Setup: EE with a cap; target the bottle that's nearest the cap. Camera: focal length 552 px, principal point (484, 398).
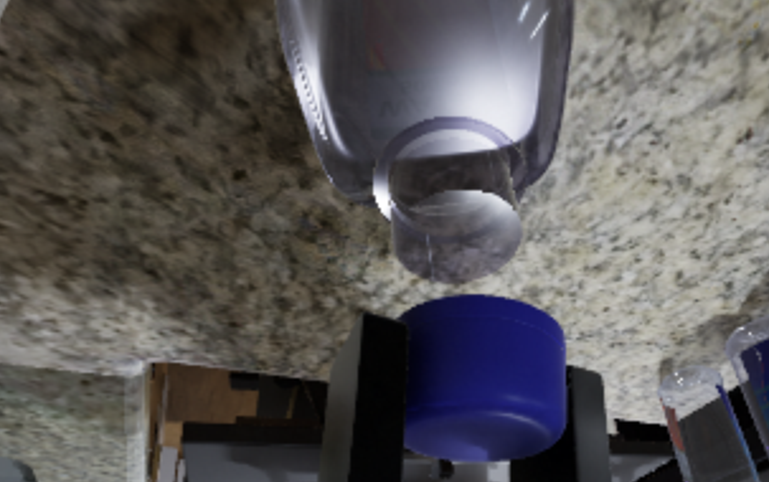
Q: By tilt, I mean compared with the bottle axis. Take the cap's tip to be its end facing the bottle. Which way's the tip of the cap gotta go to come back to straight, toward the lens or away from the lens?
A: Away

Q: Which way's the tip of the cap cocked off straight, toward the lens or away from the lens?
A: Toward

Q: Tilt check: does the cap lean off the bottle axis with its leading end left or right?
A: Right
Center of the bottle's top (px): (458, 241)
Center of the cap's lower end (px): (476, 342)
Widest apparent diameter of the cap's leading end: 176 px
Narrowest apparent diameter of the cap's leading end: 87 px
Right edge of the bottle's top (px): (522, 231)
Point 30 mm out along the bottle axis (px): (477, 373)
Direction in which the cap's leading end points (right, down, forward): [0.02, -0.92, 0.39]
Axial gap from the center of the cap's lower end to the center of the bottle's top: 24 mm
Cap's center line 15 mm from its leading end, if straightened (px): (488, 418)
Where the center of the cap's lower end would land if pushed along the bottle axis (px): (461, 240)
